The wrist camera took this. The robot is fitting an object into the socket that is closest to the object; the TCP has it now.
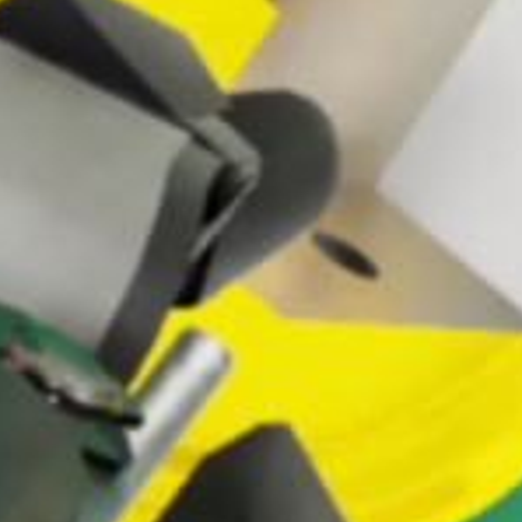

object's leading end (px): [211, 341]
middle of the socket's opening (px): [344, 255]
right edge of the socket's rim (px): [379, 278]
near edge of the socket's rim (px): [351, 246]
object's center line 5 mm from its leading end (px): [172, 394]
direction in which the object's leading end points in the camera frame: [0.58, -0.79, 0.19]

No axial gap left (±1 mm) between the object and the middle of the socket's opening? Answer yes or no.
no
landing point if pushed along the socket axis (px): [294, 215]
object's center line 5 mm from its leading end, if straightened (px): [175, 396]

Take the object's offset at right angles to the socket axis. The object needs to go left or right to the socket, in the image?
Right

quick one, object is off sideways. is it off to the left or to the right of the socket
to the left

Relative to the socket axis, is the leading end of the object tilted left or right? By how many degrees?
right, 4°

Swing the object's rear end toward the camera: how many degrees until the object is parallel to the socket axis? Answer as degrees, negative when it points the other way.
+1
